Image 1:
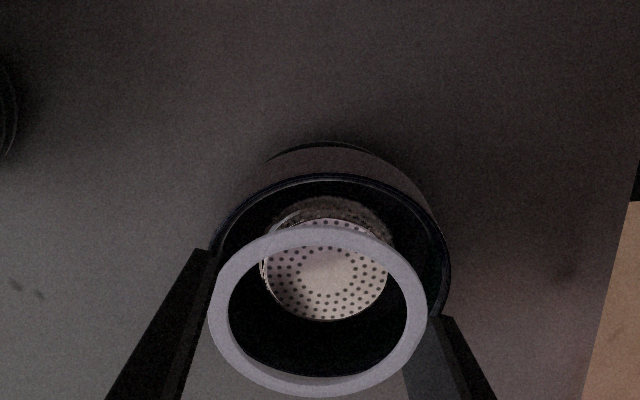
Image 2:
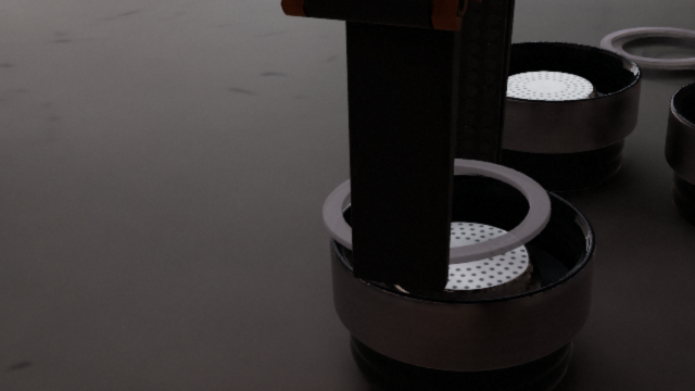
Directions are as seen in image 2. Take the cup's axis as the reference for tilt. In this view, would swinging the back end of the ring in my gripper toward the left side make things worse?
Yes
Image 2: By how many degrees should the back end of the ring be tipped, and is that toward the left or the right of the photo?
1.8°, toward the right.
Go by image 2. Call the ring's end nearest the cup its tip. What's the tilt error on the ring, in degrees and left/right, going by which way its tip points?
1.8° right
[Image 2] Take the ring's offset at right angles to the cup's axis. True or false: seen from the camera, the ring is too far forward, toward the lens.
False
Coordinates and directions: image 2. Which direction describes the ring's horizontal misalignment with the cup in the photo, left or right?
Left
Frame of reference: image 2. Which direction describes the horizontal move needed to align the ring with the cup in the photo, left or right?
Right
